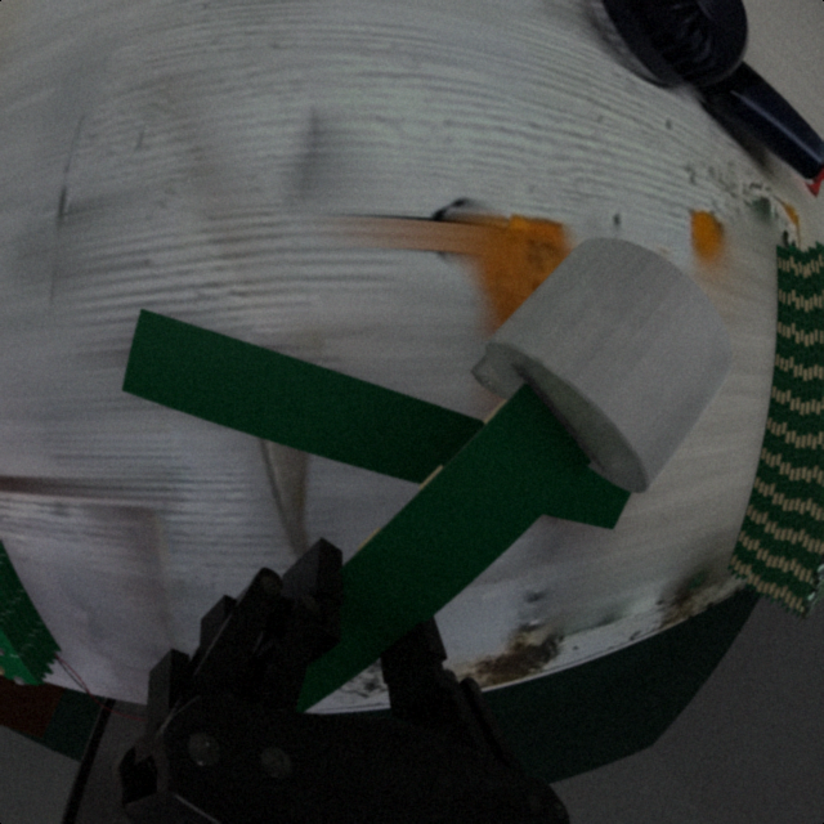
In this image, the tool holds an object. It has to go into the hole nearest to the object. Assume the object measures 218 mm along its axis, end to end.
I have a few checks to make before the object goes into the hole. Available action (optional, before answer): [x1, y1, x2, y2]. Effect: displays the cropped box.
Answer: [250, 300, 680, 730]
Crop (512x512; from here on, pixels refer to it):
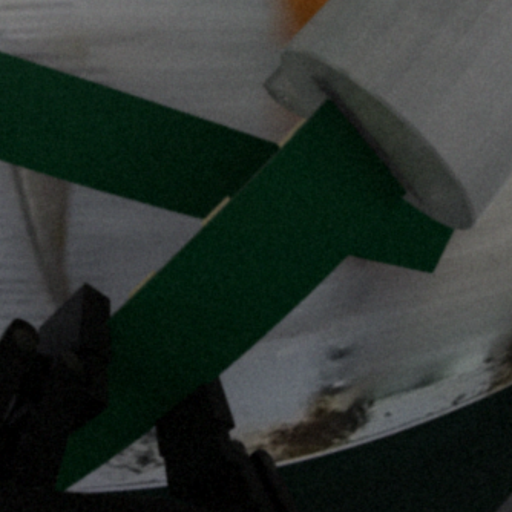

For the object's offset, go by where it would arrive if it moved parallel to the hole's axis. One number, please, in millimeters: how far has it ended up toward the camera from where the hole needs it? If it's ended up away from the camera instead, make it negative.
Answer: -2.3 mm

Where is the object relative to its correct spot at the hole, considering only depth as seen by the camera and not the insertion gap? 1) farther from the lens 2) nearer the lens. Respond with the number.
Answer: 1

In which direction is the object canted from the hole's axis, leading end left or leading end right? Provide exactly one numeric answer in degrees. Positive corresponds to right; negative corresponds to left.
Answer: 0.5

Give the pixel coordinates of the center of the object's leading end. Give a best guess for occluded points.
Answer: [369, 146]

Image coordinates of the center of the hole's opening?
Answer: [372, 143]

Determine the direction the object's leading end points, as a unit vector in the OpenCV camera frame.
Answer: [0.69, -0.72, -0.04]

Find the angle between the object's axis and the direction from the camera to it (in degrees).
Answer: 79.0°

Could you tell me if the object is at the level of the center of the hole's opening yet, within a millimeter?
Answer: Yes

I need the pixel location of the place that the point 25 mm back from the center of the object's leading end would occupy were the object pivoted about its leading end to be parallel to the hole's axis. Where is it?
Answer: [287, 233]

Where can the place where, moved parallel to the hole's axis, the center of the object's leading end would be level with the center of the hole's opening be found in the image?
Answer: [370, 144]
